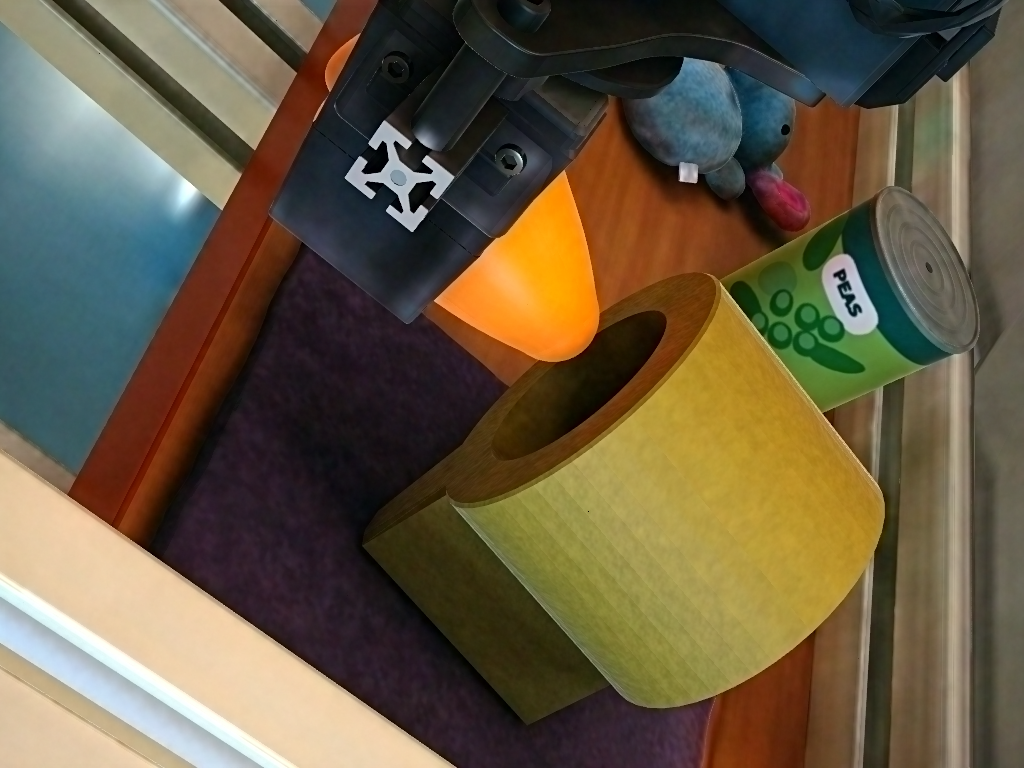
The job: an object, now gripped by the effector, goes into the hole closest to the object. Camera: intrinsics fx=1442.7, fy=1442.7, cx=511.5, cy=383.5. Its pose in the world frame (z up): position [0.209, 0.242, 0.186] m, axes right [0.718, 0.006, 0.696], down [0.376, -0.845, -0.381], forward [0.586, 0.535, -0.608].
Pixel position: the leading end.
(579, 350)
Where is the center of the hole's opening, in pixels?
(577, 383)
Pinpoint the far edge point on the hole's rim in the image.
(559, 361)
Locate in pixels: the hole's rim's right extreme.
(662, 312)
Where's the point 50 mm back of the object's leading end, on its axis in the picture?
(386, 97)
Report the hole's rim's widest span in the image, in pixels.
222 px
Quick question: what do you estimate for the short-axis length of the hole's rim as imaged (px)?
63 px
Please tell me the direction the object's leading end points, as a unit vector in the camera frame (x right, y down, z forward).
[0.58, 0.73, 0.35]
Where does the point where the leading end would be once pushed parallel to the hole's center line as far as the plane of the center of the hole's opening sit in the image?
(597, 372)
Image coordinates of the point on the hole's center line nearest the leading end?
(558, 361)
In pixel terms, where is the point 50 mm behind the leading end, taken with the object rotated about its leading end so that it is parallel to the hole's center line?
(374, 102)
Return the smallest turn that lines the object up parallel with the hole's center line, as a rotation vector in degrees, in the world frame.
[-2, -4, -4]
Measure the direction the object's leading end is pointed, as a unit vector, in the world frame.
[0.90, -0.43, -0.09]
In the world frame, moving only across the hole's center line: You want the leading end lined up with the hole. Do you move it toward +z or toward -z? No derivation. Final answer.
-z
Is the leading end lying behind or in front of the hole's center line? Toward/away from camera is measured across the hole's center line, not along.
In front
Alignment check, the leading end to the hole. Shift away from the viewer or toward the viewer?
Away
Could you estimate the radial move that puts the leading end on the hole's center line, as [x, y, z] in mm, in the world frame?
[-0.1, -0.2, -4.5]
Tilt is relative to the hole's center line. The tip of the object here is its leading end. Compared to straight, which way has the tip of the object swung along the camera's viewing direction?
Away from the camera
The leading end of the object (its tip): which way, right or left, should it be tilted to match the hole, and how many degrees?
Right, 2°
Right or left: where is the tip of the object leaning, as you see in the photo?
left
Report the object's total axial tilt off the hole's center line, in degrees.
6°
